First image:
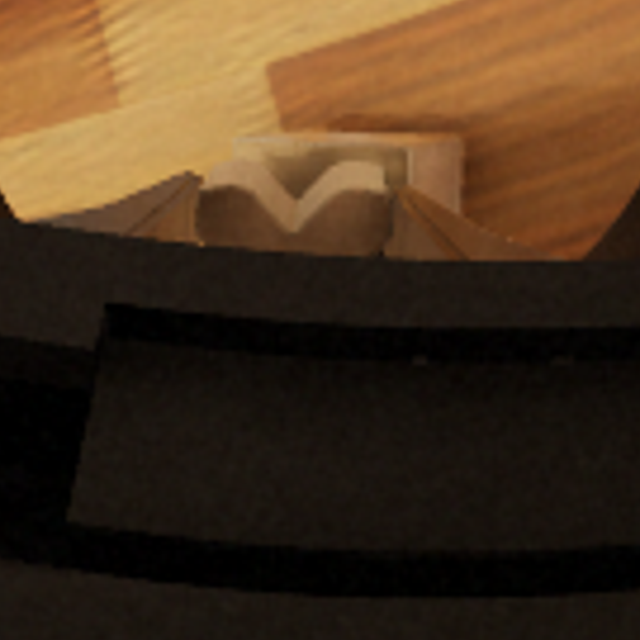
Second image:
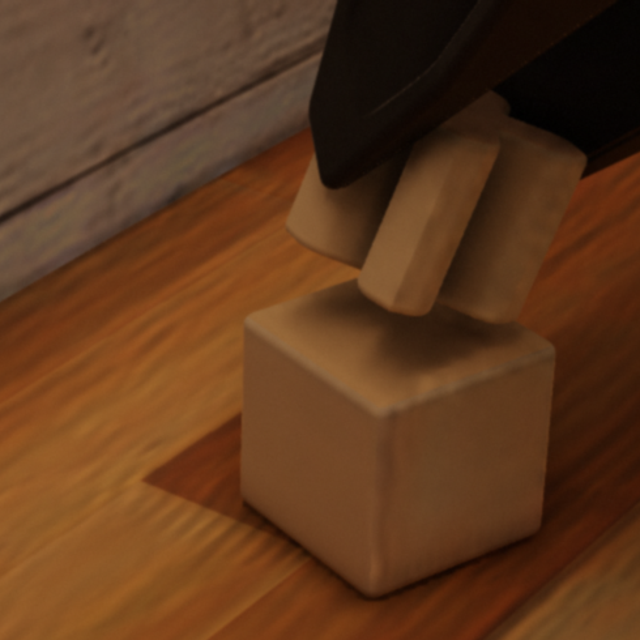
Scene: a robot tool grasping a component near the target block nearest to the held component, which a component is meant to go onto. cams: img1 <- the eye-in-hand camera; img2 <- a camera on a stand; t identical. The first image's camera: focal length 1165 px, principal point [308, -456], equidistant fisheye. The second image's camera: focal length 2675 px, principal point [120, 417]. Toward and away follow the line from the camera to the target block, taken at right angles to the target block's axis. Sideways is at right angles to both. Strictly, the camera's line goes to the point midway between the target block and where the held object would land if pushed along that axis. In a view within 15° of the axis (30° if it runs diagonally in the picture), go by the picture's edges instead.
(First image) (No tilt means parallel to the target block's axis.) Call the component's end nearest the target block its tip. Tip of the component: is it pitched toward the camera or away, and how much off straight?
Away, 19°
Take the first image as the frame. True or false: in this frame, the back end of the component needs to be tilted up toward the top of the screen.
True
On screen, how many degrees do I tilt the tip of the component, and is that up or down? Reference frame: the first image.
11°, down
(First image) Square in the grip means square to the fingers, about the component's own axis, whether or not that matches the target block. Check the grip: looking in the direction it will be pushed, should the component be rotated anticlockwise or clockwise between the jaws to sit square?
It should be rotated clockwise between the jaws.
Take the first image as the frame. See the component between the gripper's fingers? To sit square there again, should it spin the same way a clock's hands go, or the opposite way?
It should spin the same way as a clock's hands, by 3°.
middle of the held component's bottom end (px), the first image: [294, 240]
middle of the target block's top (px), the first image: [314, 236]
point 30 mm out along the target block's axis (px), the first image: [226, 262]
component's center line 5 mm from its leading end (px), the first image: [293, 247]
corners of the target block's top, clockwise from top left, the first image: [228, 136], [411, 145], [406, 338], [222, 318]
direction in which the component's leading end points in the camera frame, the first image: [0.01, 0.37, 0.93]
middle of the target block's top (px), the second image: [398, 327]
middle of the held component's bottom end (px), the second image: [399, 277]
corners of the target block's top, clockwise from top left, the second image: [239, 311], [415, 253], [561, 343], [380, 408]
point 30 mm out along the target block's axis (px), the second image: [409, 120]
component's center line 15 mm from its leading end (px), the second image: [443, 174]
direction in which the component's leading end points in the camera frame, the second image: [-0.34, 0.87, 0.36]
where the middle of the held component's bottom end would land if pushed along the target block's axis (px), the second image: [396, 326]
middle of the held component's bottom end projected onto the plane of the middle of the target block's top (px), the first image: [313, 234]
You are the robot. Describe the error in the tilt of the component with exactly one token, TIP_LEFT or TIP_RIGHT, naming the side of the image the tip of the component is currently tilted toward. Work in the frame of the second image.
TIP_LEFT
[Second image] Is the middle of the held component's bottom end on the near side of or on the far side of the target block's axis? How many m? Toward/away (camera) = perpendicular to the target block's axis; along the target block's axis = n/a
far side, 0.0001 m
